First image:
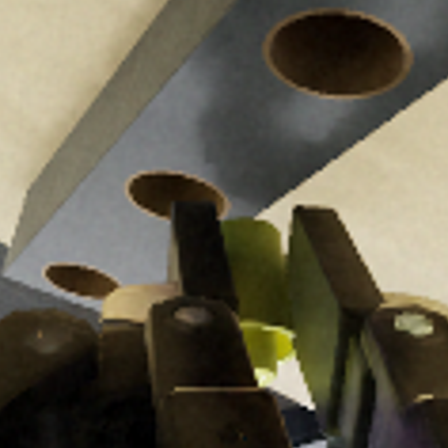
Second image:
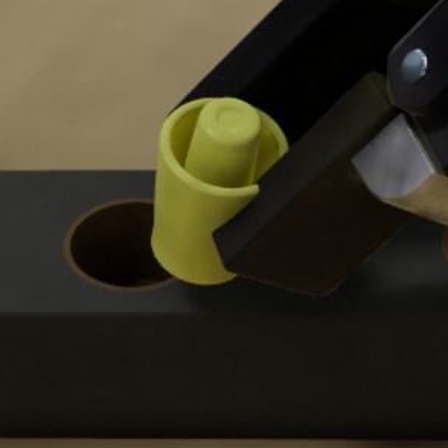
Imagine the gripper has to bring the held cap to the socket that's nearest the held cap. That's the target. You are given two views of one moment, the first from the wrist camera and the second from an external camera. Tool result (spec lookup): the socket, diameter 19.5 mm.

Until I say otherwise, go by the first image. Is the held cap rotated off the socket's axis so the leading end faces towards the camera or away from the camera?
away

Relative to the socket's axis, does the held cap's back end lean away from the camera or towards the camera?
towards

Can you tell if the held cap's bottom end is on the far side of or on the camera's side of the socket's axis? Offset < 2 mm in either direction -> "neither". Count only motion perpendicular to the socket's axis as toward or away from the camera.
camera's side

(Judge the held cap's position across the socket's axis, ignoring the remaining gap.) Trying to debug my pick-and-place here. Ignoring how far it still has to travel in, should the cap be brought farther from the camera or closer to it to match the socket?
Farther

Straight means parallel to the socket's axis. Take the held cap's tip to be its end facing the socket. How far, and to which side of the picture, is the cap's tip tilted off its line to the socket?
12° to the left

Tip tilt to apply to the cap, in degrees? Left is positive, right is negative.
-12°

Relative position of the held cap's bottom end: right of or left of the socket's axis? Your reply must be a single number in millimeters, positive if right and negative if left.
14

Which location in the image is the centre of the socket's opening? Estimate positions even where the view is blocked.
[176, 198]

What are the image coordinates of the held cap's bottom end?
[241, 239]

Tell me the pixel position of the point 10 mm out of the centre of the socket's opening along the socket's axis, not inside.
[166, 243]

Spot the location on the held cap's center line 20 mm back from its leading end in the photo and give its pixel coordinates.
[248, 336]

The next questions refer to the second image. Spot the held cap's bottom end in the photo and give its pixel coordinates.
[200, 245]

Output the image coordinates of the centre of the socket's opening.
[133, 243]

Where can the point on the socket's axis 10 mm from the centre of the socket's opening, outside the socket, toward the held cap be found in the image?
[131, 193]

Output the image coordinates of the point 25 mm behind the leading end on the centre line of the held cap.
[227, 133]

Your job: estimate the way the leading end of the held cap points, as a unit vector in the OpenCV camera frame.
[-0.13, 0.66, 0.73]

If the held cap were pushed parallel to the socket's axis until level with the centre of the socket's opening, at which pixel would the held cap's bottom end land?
[202, 290]

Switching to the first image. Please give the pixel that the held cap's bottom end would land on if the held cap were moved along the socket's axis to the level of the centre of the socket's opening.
[248, 197]

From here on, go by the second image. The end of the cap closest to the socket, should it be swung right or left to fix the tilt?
It should be swung right.

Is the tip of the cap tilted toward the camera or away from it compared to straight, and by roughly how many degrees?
Away from the camera, 10°

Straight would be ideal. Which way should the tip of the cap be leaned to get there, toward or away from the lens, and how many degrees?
Toward the lens, 10°
